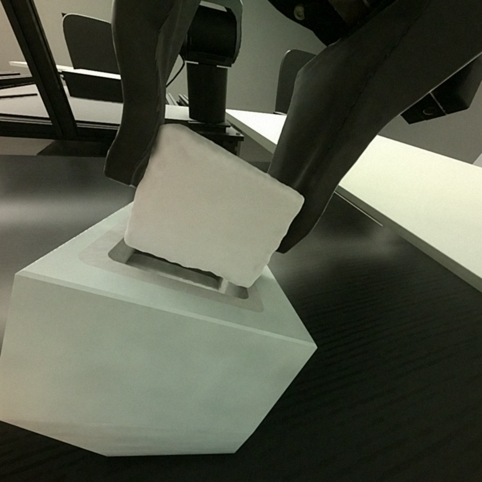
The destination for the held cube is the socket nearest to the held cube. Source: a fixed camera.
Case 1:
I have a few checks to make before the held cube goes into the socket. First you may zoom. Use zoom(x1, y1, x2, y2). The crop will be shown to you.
zoom(40, 100, 330, 390)
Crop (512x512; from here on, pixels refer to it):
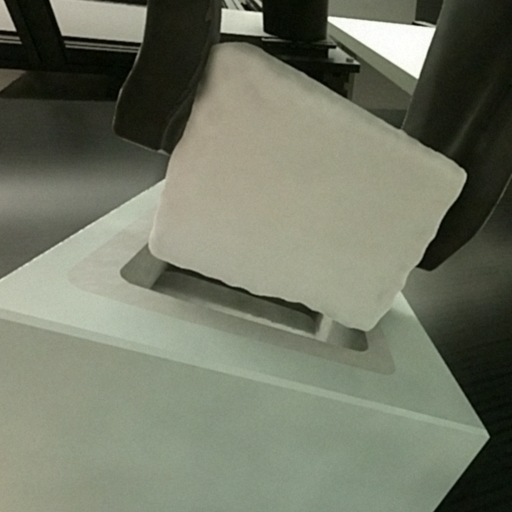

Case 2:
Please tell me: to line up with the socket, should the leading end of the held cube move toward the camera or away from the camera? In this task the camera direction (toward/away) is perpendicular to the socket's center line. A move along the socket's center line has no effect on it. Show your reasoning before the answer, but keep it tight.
Leading end at (279, 249), socket at (265, 267)
Gap along the axis ≈ 4.9 mm
Pushed straight in, it lands at (269, 273)
Its miss has a component of 4.0 px toward the camera
Scale that way ≈ 2.3 px/mm
Offset = 4.0 / 2.3 = 1.7 mm
Final answer: Away

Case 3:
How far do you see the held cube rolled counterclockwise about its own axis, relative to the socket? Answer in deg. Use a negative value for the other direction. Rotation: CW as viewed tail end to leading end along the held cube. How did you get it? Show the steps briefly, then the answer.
Across its leading end, its midline runs from (181, 211) to (363, 282)
Matched to the socket, that would run from (181, 212) to (362, 281)
So it's rolled about 1° clockwise
Final answer: -1

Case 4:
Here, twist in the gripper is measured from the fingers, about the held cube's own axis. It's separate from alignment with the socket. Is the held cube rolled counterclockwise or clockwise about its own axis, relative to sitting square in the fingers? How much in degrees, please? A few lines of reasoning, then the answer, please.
Across its leading end, its midline runs from (181, 211) to (363, 282)
Square in the fingers, that would run from (178, 217) to (361, 276)
So it's rolled about 7° clockwise
Final answer: Clockwise, 7°

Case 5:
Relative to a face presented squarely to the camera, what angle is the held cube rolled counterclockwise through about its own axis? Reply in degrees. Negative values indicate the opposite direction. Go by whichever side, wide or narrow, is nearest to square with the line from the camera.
8

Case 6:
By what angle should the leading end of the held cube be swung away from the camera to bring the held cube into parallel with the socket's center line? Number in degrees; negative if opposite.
-7

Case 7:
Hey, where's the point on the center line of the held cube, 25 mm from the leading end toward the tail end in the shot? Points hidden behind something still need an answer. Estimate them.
(344, 115)

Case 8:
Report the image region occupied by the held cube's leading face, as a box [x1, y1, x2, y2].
[136, 180, 376, 342]

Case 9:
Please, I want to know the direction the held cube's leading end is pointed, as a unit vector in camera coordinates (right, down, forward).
[-0.47, 0.80, 0.37]
